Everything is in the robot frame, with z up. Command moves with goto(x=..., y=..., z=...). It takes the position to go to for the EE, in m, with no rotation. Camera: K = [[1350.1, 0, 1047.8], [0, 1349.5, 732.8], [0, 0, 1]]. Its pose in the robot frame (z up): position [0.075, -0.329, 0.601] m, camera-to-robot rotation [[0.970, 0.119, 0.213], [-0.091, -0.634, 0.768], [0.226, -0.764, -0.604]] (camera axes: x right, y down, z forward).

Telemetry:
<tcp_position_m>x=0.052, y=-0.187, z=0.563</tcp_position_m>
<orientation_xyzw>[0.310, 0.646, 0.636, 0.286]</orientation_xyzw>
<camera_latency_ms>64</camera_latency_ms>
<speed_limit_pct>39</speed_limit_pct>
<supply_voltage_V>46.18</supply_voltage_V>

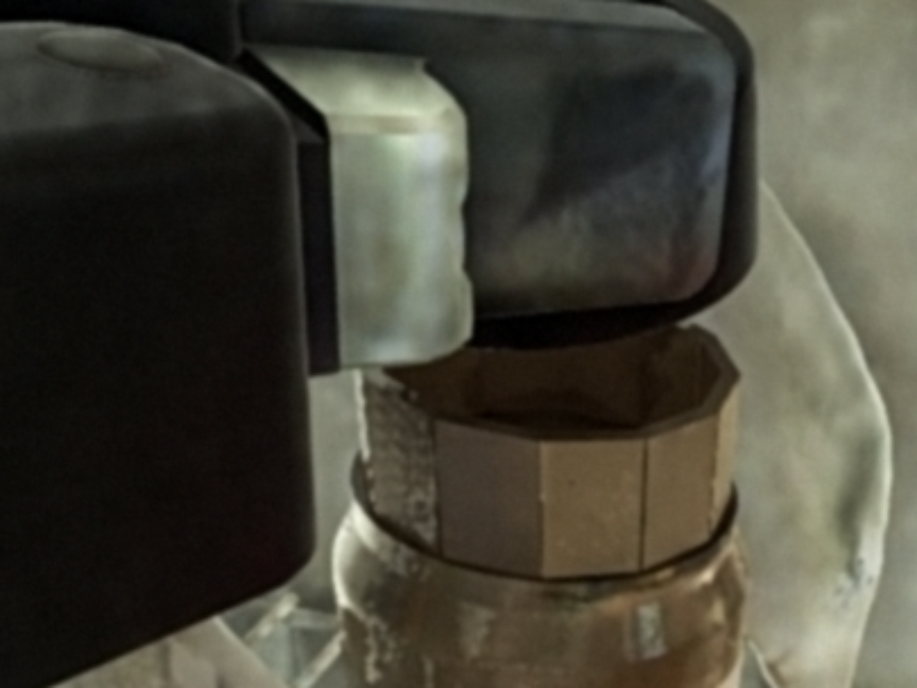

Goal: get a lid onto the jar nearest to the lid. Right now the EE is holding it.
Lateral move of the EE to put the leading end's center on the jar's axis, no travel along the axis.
goto(x=0.054, y=-0.185, z=0.563)
